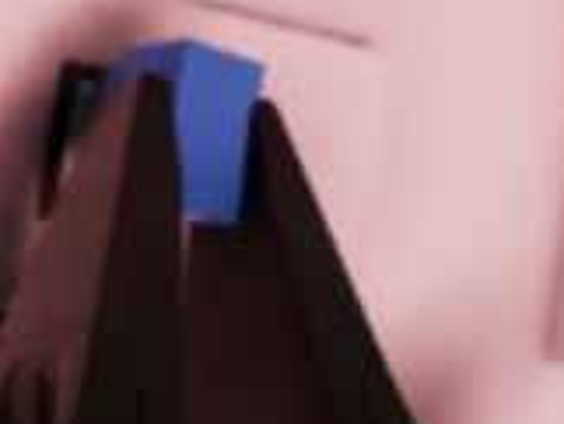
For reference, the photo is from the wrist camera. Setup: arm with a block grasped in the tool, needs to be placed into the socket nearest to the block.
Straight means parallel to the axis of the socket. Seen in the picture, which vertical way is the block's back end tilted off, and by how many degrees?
Up, 5°

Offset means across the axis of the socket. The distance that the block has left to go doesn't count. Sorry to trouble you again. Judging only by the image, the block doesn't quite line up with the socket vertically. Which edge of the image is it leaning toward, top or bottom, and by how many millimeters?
Top, 2 mm

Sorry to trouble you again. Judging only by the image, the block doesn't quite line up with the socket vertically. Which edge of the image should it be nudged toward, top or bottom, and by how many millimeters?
Bottom, 2 mm
